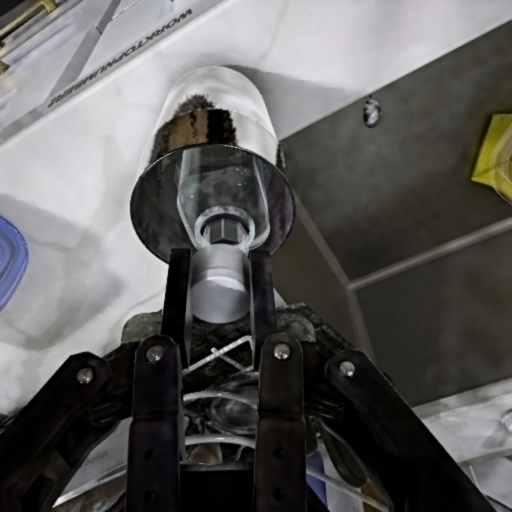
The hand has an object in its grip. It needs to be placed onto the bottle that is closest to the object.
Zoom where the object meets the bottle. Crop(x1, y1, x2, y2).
crop(120, 200, 250, 330)
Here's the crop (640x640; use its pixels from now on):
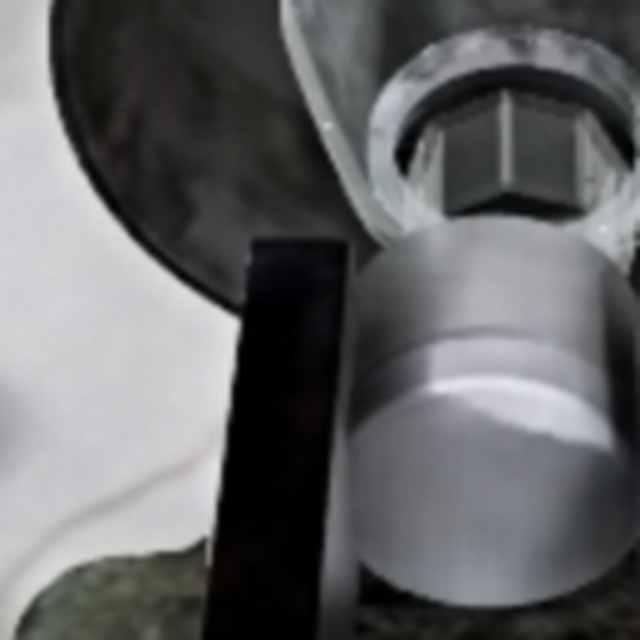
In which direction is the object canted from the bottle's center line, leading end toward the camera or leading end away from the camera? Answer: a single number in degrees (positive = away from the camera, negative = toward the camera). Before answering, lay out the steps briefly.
If it were straight, the object would be seen about 44° from end-on
It's seen about 42° from end-on
Its back end leans 44 - 42 = 2° toward the camera, so its leading end points away from the camera
Final answer: 2
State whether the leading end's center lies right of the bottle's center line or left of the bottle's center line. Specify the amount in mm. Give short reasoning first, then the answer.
Leading end at (492, 327), bottle at (517, 266)
Gap along the axis ≈ 3.4 mm
Pushed straight on, it lands at (492, 297)
Its miss has a component of 25.3 px left
Scale that way ≈ 12.84 px/mm
Offset = 25.3 / 12.84 = 2.0 mm
Final answer: Left, 2.0 mm
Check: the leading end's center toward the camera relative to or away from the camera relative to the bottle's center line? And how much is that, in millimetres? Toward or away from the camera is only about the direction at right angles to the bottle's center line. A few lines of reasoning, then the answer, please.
Leading end at (492, 327), bottle at (517, 266)
Gap along the axis ≈ 3.4 mm
Pushed straight on, it lands at (492, 297)
Its miss has a component of 31.3 px away from the camera
Scale that way ≈ 9.39 px/mm
Offset = 31.3 / 9.39 = 3.3 mm
Final answer: Away, 3.3 mm
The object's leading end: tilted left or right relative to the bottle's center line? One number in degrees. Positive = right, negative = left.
1
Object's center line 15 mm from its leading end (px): (490, 465)
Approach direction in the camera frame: [-0.06, -0.68, 0.73]
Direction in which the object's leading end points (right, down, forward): [-0.05, -0.65, 0.76]
